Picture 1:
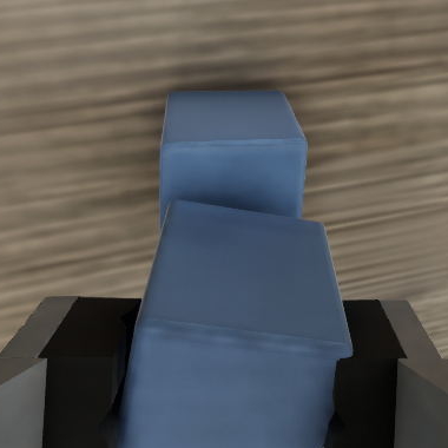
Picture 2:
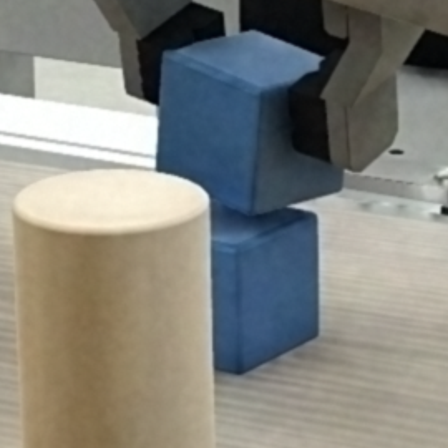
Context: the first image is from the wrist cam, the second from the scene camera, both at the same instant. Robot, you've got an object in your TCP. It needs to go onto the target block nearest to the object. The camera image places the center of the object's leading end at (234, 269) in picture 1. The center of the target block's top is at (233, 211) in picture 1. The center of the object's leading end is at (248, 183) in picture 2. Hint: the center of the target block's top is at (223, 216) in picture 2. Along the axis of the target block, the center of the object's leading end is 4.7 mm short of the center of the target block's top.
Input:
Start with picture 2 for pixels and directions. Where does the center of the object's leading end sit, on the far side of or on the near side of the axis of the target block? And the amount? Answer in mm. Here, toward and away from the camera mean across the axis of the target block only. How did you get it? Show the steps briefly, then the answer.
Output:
Picture 2: leading end at (248, 183), target block at (223, 216)
Picture 1: leading end at (234, 269), target block at (233, 211)
Let g be the gap along the axis, d the offset away from picture 2's camera, and s the offset to the right in picture 2
s ≈ 5.3 mm
In picture 2 it looks 6.8 mm out along the axis: 0.95 g + 0.31 d = 6.8
In picture 1 it looks 10.2 mm out along the axis: 0.59 g + 0.71 d + 0.39 s = 10.2
Solving: g = 4.7 mm, d = 7.6 mm
=> Far side, 7.6 mm
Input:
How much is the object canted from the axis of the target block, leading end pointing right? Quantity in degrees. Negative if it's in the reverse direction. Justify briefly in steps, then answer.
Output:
Leading end at (248, 183)
20 mm back along its center line: (257, 93)
If it were straight, that would be at (246, 91)
The difference has a component of 10.8 px right
At about 4.84 px/mm, that's 10.8 / 4.84 = 2.2 mm
Its rear end leans asin(2.2 / 20) = 6° that way, so its leading end points left
=> -6
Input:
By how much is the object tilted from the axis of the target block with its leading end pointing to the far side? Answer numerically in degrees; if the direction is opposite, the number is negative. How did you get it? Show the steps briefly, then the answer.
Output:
If it were straight, the object would be seen about 73° from end-on
It's seen about 70° from end-on
Its rear end leans 73 - 70 = 3° to the near side, so its leading end points to the far side
=> 3
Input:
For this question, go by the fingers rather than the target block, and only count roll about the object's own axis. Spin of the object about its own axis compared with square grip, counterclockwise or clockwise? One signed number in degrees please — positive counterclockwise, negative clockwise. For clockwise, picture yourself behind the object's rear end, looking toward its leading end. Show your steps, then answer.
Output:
Across its leading end, its midline runs from (198, 162) to (298, 205)
Square in the fingers, that would run from (192, 164) to (305, 203)
So it's rolled about 9° clockwise
=> -9
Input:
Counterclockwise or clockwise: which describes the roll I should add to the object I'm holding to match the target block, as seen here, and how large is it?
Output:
Counterclockwise, 9°.
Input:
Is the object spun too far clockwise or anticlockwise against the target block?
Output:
clockwise
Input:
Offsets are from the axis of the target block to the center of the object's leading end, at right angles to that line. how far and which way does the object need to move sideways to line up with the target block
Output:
5.3 mm left
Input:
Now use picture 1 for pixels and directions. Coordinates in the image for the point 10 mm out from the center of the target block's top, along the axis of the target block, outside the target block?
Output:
(237, 246)
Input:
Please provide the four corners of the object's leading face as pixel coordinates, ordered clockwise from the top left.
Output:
(169, 194), (326, 219), (293, 335), (147, 316)
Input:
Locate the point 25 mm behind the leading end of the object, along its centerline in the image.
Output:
(226, 402)
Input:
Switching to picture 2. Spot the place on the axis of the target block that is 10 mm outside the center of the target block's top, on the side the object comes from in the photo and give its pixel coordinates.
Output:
(222, 170)
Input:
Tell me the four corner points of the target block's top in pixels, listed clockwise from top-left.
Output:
(125, 223), (209, 187), (320, 210), (237, 247)
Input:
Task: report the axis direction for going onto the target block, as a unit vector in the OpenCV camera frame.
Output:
[0.02, 0.95, 0.32]
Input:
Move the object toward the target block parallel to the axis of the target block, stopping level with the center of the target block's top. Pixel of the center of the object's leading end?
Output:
(248, 205)
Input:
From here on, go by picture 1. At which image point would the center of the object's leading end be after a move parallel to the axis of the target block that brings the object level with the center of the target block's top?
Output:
(233, 251)
